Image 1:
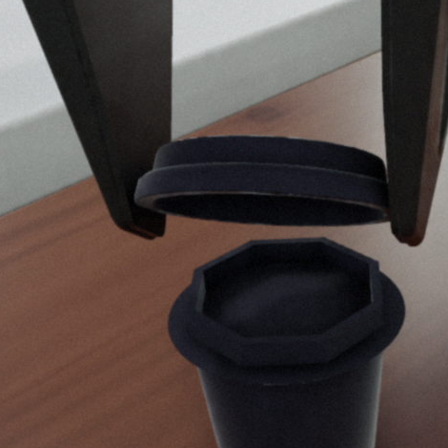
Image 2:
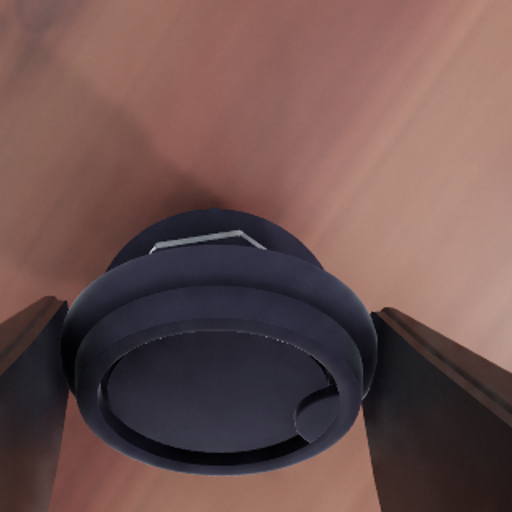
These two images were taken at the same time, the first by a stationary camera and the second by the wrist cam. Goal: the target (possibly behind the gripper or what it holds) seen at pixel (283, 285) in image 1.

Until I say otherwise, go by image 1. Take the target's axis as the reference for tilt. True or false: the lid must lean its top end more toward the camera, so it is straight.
True
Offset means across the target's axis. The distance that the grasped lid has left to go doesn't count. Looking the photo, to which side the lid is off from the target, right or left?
Left
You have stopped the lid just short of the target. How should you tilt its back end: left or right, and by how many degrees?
Left, 7°
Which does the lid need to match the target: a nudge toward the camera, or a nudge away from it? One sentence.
It needs a nudge away from the camera.
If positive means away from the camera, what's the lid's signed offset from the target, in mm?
-4.2 mm
